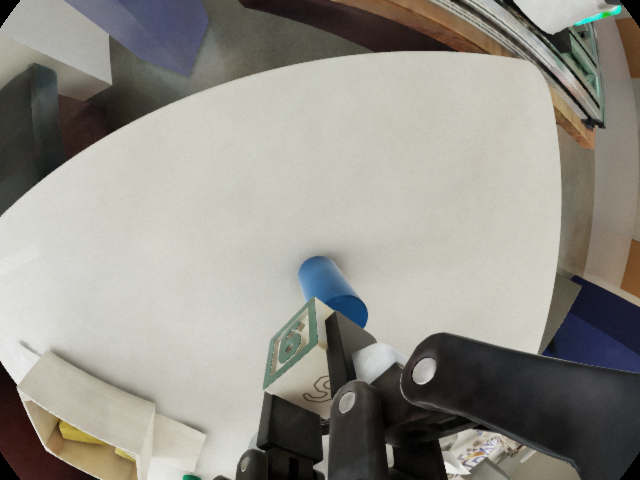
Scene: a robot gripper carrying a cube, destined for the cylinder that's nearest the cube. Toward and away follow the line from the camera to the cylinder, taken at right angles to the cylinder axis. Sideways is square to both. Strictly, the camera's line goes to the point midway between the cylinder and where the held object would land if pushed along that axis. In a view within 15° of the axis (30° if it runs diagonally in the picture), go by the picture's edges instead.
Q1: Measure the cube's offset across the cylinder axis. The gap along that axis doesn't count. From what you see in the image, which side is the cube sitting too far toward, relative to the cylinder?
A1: The left

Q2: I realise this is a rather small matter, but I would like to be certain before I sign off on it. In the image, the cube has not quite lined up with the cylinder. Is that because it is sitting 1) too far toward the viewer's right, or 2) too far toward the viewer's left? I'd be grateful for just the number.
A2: 2

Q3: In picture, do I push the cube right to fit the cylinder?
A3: Yes

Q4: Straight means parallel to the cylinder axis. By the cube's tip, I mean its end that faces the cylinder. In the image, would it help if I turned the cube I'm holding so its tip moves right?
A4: No

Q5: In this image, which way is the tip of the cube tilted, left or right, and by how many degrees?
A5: Right, 8 degrees

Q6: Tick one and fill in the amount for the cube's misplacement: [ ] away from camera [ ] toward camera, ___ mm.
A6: Toward camera, 8.5 mm

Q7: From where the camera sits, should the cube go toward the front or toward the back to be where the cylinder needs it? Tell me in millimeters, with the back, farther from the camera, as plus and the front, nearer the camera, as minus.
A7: +8.5 mm

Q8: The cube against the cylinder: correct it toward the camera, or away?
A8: away
